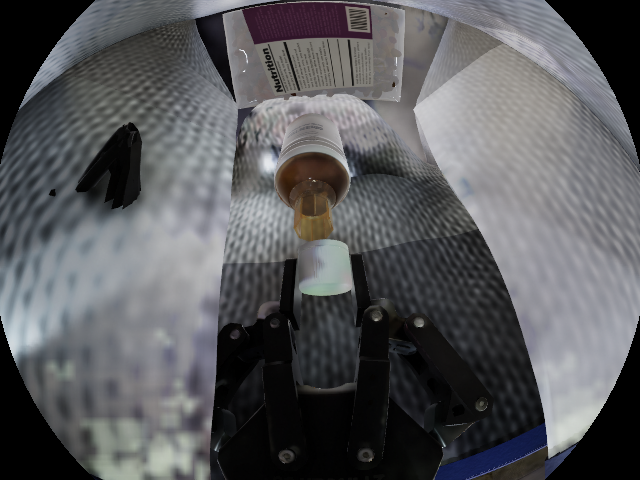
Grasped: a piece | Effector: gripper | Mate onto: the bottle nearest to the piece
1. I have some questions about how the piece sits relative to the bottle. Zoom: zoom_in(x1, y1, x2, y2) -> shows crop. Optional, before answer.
zoom_in(260, 210, 400, 350)
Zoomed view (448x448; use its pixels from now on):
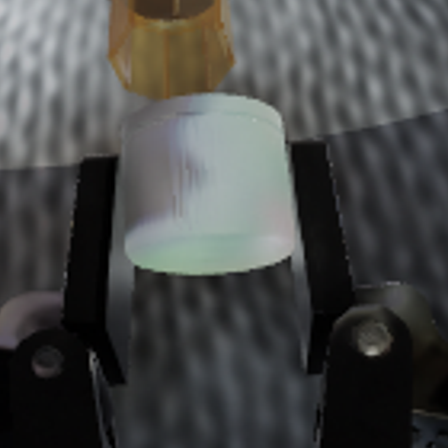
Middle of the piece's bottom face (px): [201, 128]
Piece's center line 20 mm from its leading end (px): [205, 232]
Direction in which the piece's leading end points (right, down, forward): [-0.03, -0.90, 0.43]
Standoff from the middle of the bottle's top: 16.9 mm
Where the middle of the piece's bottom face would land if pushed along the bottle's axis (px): [198, 65]
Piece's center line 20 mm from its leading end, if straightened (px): [205, 218]
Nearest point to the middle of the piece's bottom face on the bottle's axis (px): [172, 124]
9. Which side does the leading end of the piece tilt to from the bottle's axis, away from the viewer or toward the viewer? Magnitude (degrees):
Toward, 18°
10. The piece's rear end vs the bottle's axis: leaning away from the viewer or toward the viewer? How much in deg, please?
Away, 18°
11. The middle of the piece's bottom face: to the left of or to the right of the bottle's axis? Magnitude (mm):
Right, 5.4 mm
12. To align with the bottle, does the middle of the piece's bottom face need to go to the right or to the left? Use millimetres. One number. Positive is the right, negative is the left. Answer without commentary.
-5.4
